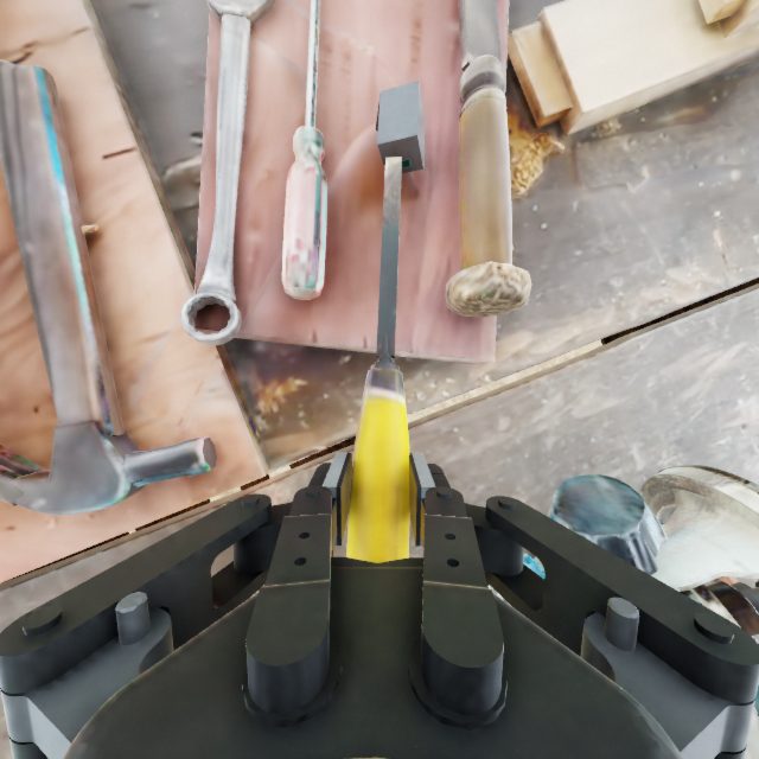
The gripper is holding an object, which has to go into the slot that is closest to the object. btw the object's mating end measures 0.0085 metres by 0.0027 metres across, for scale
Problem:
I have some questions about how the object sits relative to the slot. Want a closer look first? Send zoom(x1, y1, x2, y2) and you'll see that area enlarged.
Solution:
zoom(330, 100, 450, 220)
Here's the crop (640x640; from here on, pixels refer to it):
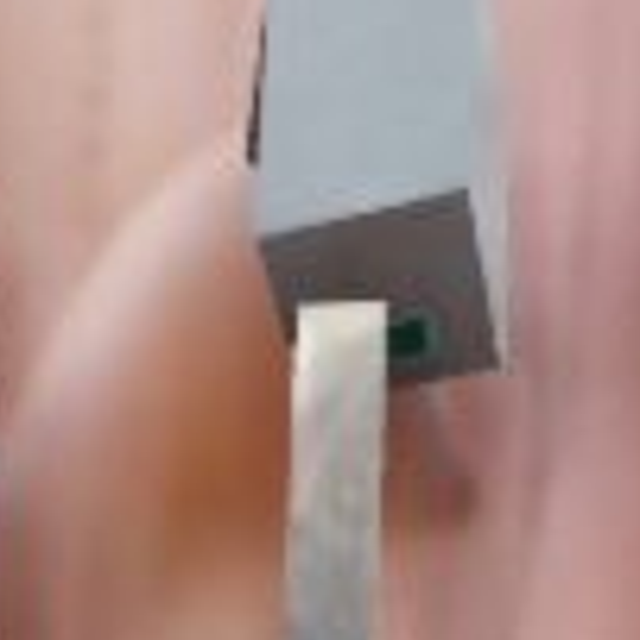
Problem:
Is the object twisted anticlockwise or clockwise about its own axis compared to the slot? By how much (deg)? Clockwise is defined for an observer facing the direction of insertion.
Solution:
Clockwise, 10.8 degrees
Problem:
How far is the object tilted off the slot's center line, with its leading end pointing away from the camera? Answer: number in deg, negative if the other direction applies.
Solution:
-5.4
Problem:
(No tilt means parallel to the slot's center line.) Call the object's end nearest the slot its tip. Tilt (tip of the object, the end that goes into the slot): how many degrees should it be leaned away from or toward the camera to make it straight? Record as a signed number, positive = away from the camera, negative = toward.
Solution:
5.4°
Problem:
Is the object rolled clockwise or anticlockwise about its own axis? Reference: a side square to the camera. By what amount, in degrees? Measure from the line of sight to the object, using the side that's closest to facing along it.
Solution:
Anticlockwise, 5.3 degrees
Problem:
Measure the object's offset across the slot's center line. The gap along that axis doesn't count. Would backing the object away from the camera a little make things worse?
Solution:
No
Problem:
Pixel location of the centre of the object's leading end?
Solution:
(342, 306)
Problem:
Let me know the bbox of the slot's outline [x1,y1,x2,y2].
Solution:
[328, 318, 430, 372]
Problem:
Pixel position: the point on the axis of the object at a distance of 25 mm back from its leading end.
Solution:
(333, 528)
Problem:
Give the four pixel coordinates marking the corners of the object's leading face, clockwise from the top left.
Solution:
(299, 304), (386, 300), (386, 308), (300, 312)
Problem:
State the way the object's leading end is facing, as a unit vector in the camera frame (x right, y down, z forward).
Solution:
[0.04, -0.98, 0.18]
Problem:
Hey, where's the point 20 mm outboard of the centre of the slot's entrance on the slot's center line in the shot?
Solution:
(373, 500)
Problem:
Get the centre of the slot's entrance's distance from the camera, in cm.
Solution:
22.0 cm
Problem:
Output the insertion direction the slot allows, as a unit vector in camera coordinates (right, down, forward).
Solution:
[0.05, -0.96, 0.28]
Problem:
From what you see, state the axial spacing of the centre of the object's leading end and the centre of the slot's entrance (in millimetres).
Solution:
4 mm
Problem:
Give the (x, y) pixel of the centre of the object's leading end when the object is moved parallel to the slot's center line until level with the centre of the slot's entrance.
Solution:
(344, 274)
